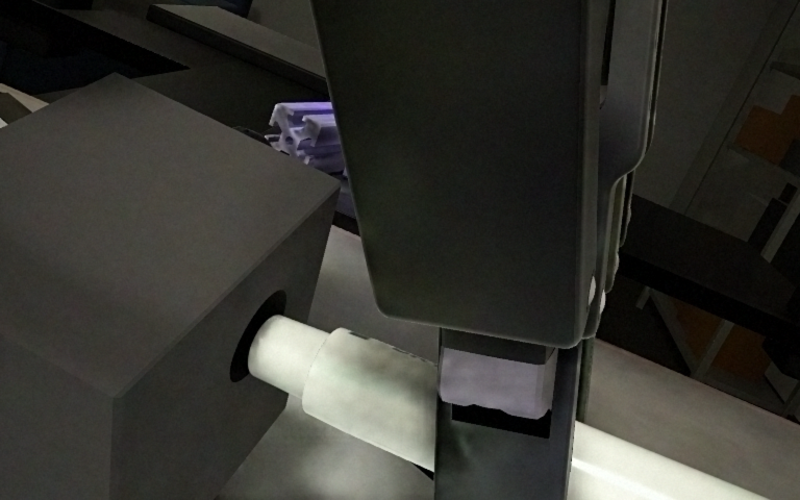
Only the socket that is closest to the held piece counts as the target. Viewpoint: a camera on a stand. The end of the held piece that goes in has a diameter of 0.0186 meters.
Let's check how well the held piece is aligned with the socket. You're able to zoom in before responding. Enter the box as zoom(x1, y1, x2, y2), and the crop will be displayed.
zoom(190, 160, 530, 500)
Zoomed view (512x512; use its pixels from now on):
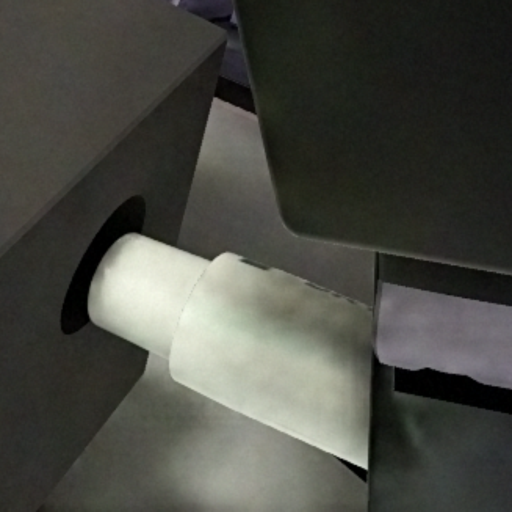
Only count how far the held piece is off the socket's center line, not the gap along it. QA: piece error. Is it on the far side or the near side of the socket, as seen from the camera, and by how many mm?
Far side, 1.2 mm
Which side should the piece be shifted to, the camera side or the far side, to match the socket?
The camera side, 1.2 mm.
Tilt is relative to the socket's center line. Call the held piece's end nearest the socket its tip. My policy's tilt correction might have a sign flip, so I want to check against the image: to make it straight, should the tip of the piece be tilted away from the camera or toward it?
The tip should be tilted toward the camera.
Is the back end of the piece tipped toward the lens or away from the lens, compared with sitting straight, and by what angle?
Toward the lens, 7°
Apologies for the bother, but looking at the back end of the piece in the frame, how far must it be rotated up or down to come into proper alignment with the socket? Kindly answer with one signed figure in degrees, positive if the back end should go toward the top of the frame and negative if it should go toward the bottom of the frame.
-5°
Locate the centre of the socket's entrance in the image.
(104, 264)
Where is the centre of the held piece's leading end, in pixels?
(111, 276)
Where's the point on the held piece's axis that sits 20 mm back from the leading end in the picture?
(244, 333)
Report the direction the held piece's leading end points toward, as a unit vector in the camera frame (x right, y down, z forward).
[-0.90, -0.33, 0.28]
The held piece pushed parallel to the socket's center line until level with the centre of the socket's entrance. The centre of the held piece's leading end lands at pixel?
(103, 272)
